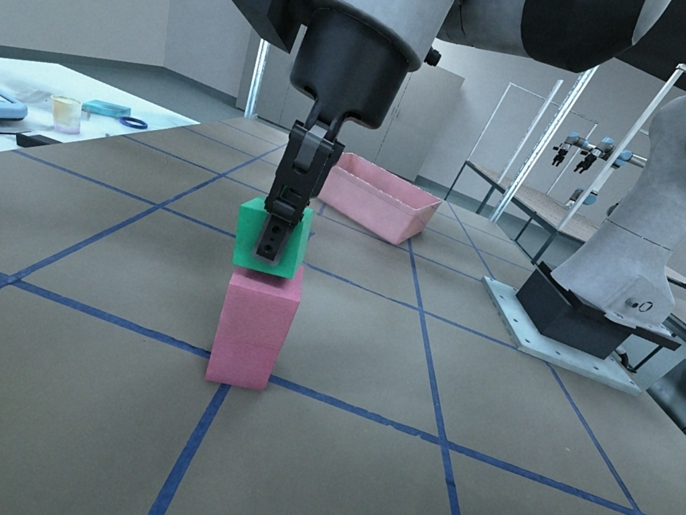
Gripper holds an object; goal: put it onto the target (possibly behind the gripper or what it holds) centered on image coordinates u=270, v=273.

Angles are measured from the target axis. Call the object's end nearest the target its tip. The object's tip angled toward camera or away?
toward

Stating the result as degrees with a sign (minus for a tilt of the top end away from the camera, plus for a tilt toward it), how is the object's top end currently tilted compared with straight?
-9.0°

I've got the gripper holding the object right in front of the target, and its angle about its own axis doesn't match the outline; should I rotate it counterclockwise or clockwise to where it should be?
Rotate it 10.7° counterclockwise.

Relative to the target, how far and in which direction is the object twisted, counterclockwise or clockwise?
It's twisted 10.7° clockwise.

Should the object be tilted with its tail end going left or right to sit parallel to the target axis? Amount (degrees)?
Right, 7.2°

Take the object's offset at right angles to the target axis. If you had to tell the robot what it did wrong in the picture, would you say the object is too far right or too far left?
I'd say it's too far left.

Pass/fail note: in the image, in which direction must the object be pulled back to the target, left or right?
Right

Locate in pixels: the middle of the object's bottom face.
(270, 262)

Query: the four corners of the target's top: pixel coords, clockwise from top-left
(243, 248), (304, 265), (300, 301), (228, 282)

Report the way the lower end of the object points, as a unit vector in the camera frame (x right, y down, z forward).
[-0.23, 0.91, 0.33]

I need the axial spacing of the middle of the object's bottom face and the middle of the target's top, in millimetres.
10.8 mm

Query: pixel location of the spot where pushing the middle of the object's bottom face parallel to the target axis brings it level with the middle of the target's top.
(267, 272)

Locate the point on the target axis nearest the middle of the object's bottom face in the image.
(273, 263)
